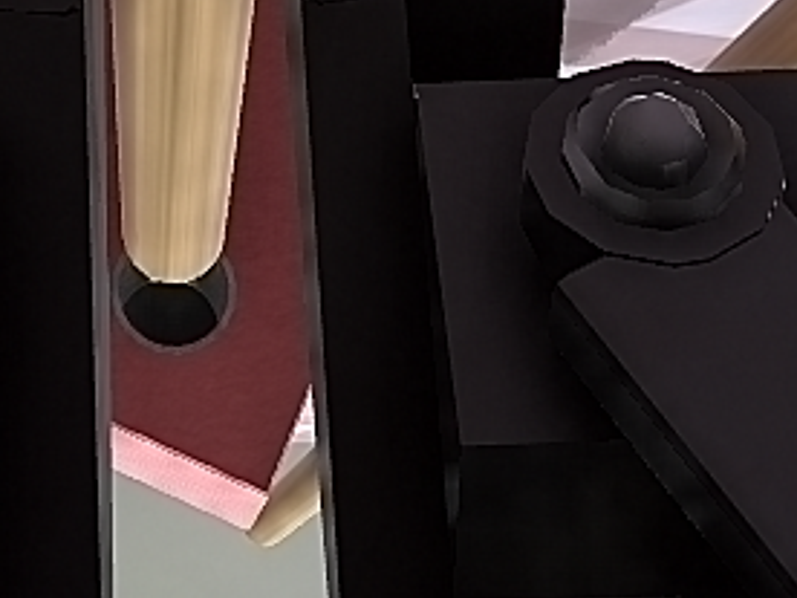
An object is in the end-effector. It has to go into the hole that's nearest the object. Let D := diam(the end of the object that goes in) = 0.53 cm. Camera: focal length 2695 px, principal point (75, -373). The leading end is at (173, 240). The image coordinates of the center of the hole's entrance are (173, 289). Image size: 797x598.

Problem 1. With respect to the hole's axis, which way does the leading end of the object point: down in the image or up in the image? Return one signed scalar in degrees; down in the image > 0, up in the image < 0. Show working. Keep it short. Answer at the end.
Leading end at (173, 240)
30 mm back along its center line: (180, 48)
If it were straight, that would be at (190, 106)
The difference has a component of 58.6 px up in the image
At about 23.75 px/mm, that's 58.6 / 23.75 = 2.5 mm
Its tail end leans asin(2.5 / 30) = 5° that way, so its leading end points down in the image
=> 5
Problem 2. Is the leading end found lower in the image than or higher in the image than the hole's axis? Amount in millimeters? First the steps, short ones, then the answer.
Leading end at (173, 240), hole at (173, 289)
Gap along the axis ≈ 17.2 mm
Pushed straight in, it lands at (166, 295)
Its miss has a component of 5.6 px down in the image
Scale that way ≈ 17.7 px/mm
Offset = 5.6 / 17.7 = 0.3 mm
=> Lower, 0.3 mm
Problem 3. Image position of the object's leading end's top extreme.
(172, 190)
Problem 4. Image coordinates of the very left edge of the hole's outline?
(117, 289)
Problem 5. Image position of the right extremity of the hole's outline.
(229, 289)
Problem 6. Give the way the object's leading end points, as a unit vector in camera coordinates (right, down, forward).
[0.02, 0.47, 0.88]
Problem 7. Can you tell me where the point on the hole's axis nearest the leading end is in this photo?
(181, 233)
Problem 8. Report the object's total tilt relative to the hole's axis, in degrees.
5°
